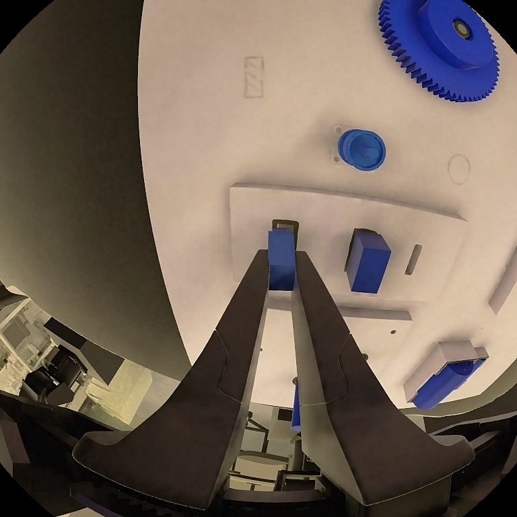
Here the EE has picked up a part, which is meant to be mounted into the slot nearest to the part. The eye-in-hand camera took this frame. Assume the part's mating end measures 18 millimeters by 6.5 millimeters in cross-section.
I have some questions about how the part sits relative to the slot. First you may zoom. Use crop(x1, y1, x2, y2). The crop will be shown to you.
crop(220, 180, 350, 310)
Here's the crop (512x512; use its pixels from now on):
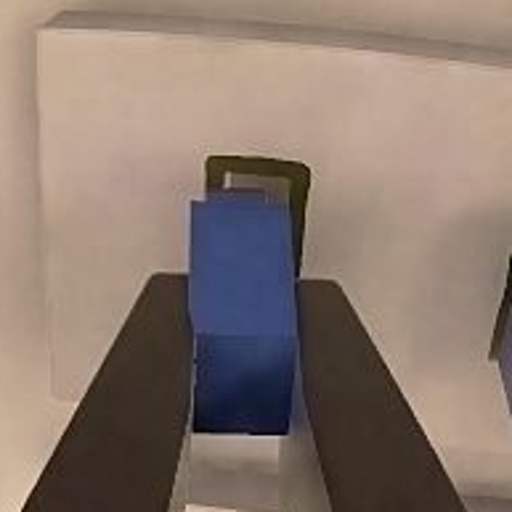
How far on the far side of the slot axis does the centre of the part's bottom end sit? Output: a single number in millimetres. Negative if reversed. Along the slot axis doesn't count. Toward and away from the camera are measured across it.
-0.2
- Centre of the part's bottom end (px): (233, 265)
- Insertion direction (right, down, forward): [0.18, -0.51, 0.84]
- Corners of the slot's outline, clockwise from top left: (223, 171), (292, 178), (277, 328), (214, 321)
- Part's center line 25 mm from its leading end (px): (241, 377)
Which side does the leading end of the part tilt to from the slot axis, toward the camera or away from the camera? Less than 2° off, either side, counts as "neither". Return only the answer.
Away
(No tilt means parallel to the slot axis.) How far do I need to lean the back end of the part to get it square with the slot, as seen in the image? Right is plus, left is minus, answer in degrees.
-6°
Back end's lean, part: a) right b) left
a
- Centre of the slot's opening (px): (251, 252)
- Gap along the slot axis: 4.3 mm
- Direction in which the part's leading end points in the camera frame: [0.05, -0.42, 0.90]
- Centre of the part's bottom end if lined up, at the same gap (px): (248, 270)
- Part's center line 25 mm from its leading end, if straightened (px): (203, 400)
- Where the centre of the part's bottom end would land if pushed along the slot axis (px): (237, 247)
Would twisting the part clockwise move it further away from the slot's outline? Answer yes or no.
No
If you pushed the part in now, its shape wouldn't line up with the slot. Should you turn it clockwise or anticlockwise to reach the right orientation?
Turn it clockwise.
